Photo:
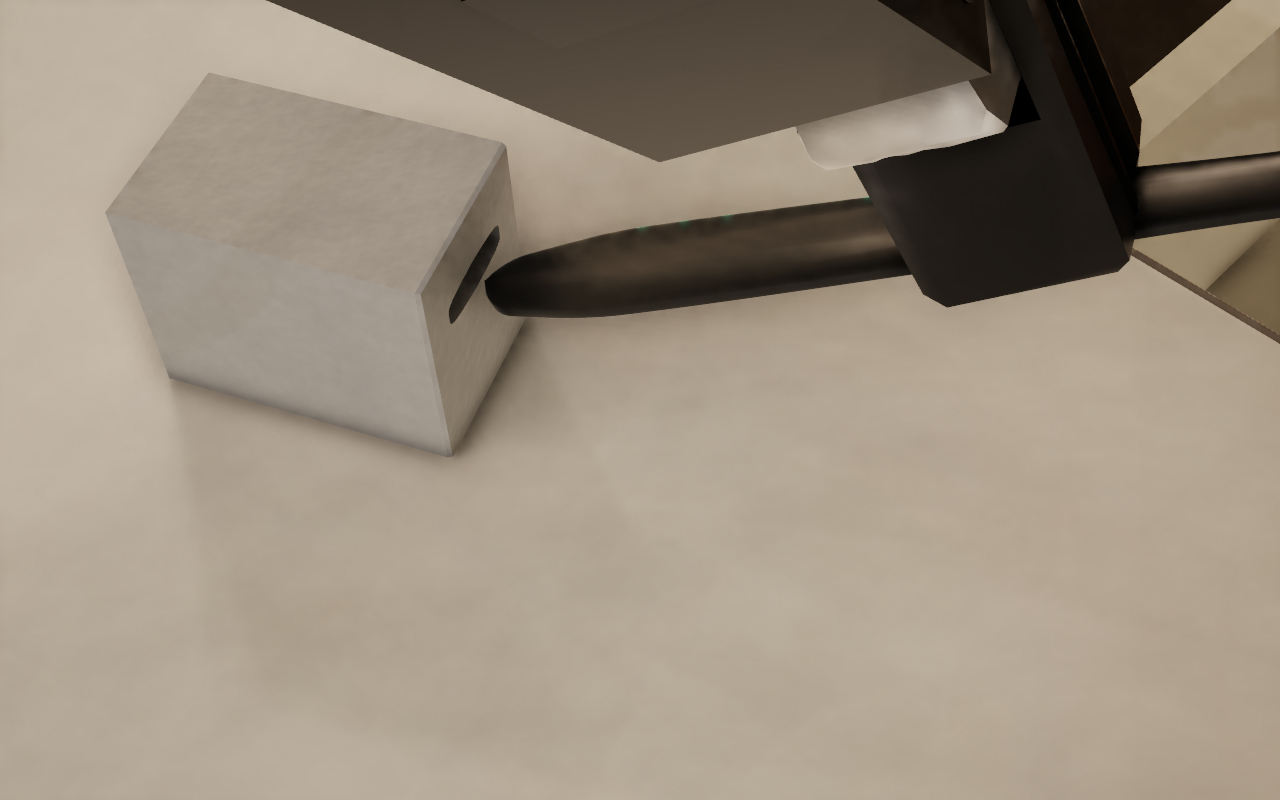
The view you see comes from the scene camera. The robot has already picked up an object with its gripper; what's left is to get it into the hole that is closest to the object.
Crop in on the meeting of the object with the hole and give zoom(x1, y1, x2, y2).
zoom(410, 150, 820, 560)
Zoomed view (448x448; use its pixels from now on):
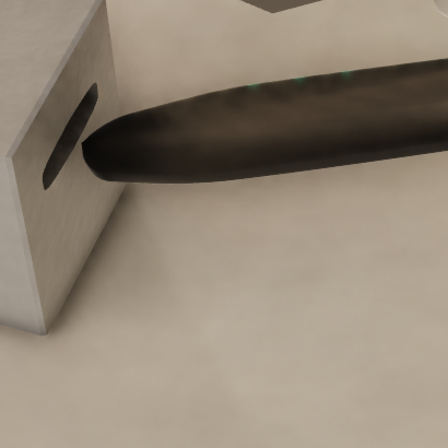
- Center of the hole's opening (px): (70, 135)
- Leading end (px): (86, 152)
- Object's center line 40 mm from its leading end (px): (436, 103)
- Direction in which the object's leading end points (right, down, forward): [-0.89, 0.09, 0.45]
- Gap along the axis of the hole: 2 mm
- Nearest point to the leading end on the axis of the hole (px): (85, 139)
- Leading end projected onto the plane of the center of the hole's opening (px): (72, 148)
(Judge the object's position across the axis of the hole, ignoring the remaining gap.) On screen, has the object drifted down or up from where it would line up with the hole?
Down
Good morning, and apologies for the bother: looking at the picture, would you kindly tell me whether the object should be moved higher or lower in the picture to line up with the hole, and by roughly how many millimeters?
Higher, by 1 mm
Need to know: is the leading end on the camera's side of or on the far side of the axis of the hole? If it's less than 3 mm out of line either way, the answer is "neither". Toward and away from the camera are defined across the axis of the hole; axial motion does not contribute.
neither
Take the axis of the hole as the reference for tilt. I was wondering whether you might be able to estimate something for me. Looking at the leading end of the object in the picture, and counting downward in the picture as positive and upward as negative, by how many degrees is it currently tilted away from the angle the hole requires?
+19°
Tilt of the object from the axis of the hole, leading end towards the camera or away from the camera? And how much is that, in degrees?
Away, 14 deg
